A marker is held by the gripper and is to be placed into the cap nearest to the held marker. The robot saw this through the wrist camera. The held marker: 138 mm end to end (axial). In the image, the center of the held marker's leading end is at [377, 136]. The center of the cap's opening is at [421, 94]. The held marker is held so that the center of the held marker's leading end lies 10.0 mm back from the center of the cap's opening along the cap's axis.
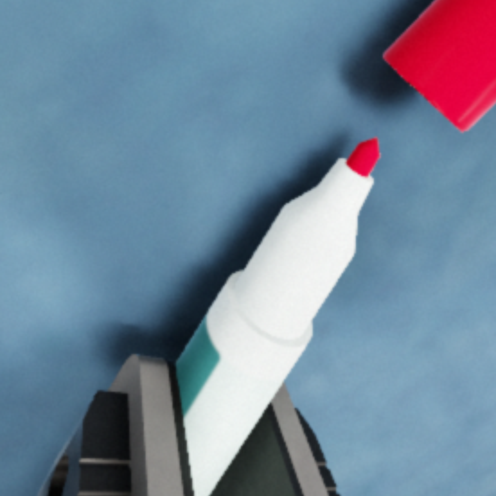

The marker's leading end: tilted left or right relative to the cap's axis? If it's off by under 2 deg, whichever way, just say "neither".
Left
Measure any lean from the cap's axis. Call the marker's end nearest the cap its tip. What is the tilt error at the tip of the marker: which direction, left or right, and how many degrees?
Left, 12°
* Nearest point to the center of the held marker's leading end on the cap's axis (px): [376, 139]
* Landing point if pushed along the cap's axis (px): [420, 93]
